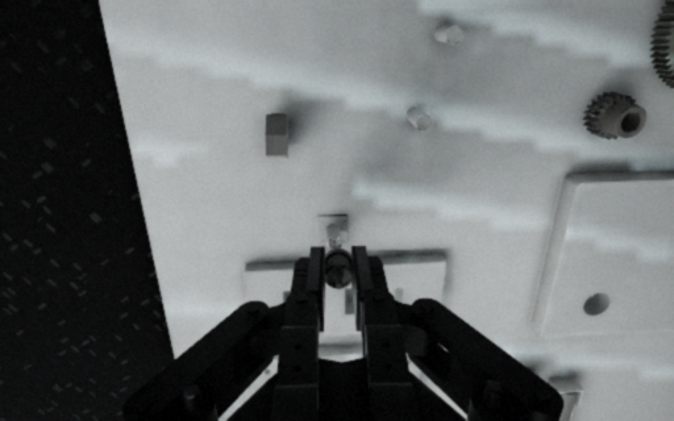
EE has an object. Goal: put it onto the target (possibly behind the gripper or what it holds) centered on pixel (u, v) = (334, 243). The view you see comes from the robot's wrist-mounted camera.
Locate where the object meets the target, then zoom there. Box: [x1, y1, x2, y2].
[250, 190, 390, 330]
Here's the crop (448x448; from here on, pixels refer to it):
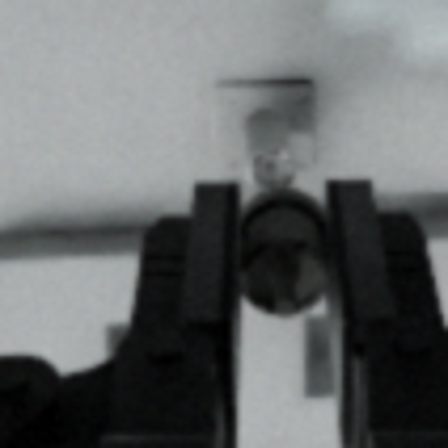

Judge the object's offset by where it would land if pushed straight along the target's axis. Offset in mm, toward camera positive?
-3.1 mm

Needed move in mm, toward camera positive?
3.1 mm

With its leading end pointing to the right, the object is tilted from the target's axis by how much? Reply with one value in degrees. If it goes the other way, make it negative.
+4

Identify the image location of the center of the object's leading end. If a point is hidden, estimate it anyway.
(282, 226)

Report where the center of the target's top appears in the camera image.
(271, 171)

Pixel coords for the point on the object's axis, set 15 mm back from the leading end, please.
(284, 280)

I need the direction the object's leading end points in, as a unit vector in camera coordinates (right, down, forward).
[-0.01, -0.42, 0.91]

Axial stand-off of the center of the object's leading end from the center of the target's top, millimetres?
12.6 mm

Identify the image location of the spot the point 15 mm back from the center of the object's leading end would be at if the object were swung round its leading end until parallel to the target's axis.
(291, 279)

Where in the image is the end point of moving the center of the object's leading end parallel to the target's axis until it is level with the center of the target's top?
(276, 187)

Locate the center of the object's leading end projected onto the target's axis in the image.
(277, 210)
